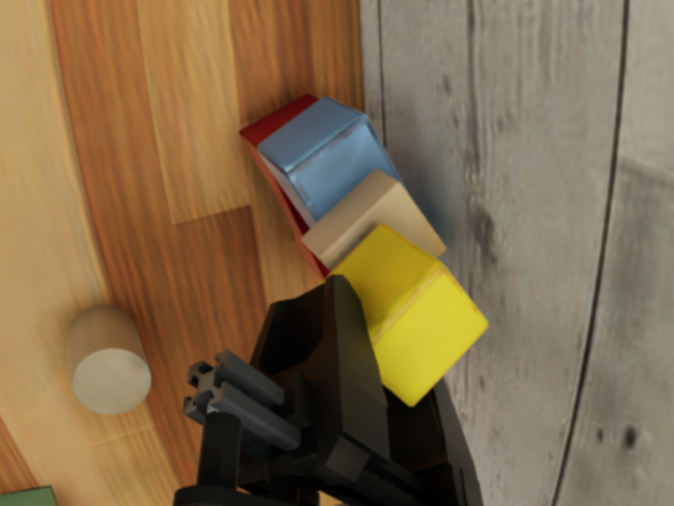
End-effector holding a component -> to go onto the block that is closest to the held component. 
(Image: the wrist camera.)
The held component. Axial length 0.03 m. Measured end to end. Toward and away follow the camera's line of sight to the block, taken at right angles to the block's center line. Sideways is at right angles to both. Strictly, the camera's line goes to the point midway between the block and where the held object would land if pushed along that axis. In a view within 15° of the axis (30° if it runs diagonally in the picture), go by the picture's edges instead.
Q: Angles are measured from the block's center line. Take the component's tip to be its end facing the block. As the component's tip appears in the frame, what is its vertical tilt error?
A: Tip tilted down
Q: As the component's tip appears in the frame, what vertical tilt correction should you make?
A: Tip tilted up
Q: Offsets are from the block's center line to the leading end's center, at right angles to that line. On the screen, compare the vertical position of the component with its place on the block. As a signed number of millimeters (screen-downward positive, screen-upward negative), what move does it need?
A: -10.9 mm
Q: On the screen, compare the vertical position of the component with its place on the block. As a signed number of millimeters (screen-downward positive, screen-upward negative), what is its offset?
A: +10.9 mm
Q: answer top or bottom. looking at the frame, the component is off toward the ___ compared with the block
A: bottom
